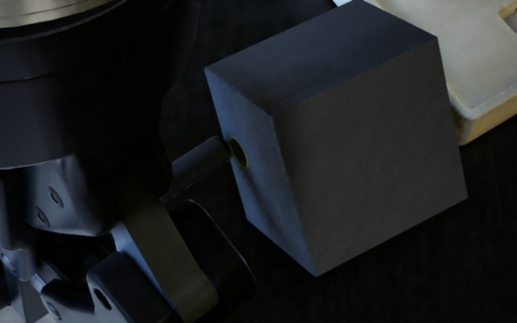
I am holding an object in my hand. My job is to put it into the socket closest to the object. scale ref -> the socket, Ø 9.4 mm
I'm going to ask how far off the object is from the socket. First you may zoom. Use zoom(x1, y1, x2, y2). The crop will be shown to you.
zoom(120, 90, 260, 230)
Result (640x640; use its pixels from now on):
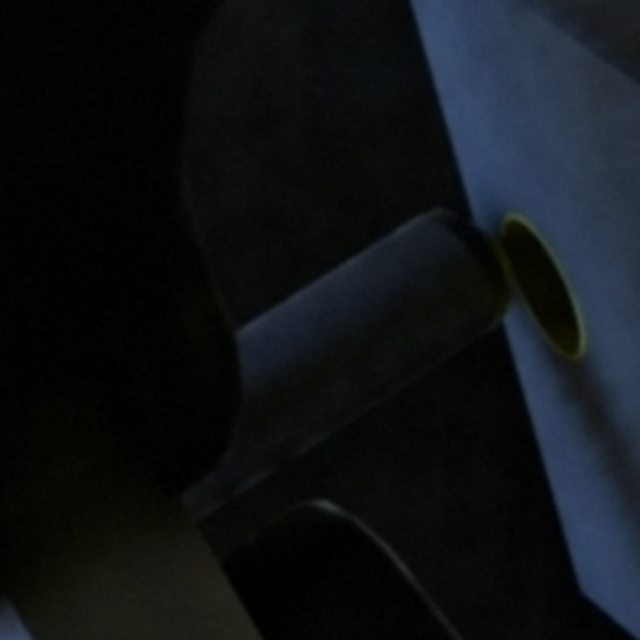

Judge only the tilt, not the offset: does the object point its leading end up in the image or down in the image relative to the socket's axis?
Up

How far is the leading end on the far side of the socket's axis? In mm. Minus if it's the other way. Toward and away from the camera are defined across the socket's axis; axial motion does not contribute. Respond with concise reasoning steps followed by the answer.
Leading end at (493, 248), socket at (542, 286)
Gap along the axis ≈ 1.0 mm
Pushed straight in, it lands at (507, 241)
Its miss has a component of 11.9 px away from the camera
Scale that way ≈ 4.69 px/mm
Offset = 11.9 / 4.69 = 2.5 mm
=> 2.5

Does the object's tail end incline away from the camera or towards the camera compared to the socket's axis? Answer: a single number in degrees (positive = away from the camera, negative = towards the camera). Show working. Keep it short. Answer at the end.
If it were straight, the object would be seen about 73° from end-on
It's seen about 63° from end-on
Its tail end leans 73 - 63 = 10° towards the camera, so its leading end points away from the camera
=> -10

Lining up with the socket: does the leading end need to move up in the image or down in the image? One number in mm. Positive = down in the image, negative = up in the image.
3.5

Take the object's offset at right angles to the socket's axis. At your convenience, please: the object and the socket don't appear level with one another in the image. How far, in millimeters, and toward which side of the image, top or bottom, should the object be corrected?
Toward the bottom, 3.5 mm

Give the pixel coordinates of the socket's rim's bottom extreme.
(575, 354)

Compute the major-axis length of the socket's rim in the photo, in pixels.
148

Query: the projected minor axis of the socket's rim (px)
44

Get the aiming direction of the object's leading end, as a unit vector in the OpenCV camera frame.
[0.74, -0.49, 0.47]

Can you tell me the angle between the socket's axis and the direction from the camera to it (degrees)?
73
